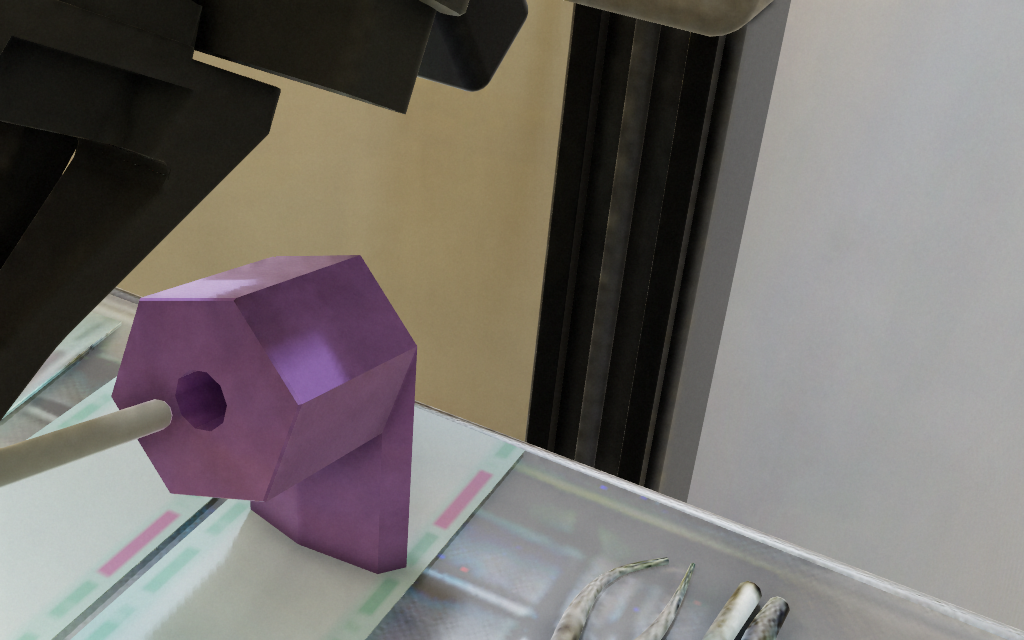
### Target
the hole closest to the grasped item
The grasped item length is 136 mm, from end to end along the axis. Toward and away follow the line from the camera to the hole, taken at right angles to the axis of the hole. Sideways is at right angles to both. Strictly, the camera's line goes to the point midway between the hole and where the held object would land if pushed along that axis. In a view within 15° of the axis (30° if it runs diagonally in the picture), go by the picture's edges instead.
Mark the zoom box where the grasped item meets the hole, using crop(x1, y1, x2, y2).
crop(0, 280, 290, 570)
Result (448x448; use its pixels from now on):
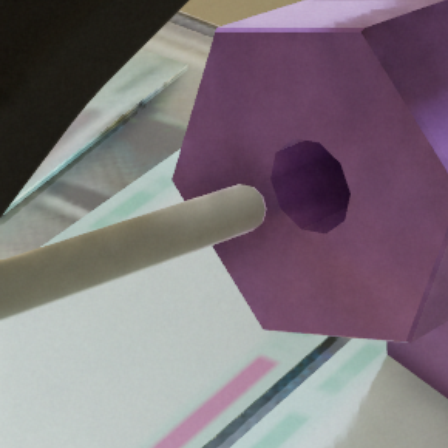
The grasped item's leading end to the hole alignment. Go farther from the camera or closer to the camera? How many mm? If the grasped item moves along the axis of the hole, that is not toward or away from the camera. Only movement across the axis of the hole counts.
closer, 4.7 mm
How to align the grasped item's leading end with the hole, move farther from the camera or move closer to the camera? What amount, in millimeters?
closer, 4.7 mm
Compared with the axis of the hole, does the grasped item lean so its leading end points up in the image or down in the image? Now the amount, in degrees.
down, 4°
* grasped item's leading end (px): (250, 205)
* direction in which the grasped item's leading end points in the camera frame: [0.45, -0.17, 0.88]
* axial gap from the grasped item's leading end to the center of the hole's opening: 4.8 mm
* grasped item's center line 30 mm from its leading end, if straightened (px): (44, 296)
